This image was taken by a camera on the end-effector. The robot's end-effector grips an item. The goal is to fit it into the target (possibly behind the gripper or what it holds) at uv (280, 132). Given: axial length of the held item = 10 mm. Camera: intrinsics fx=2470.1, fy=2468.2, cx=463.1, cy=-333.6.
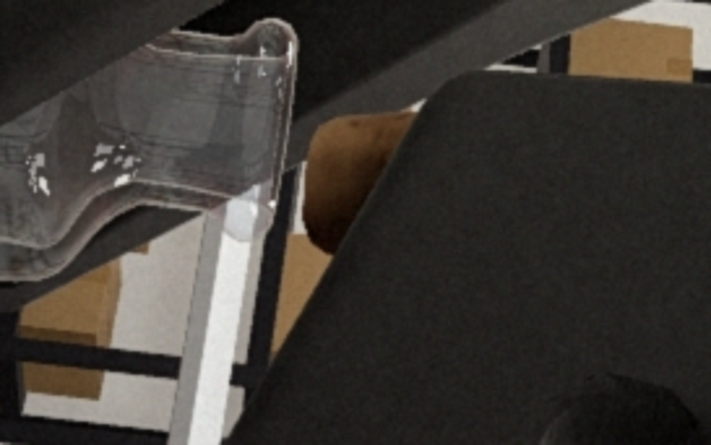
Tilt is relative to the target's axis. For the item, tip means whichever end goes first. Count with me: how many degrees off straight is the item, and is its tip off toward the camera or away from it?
14 degrees, away from the camera.
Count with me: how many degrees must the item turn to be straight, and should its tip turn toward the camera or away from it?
14 degrees, toward the camera.
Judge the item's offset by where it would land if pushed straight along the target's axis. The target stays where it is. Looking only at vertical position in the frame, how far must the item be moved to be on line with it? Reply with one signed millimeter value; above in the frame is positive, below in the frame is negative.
+1.9 mm
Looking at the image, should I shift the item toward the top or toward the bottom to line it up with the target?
Shift it toward the top of the image.
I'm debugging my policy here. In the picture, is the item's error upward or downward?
Downward
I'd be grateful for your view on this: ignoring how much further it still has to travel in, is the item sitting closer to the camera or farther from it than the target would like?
closer
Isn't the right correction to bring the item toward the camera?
No
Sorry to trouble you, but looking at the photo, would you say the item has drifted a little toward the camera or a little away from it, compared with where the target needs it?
toward
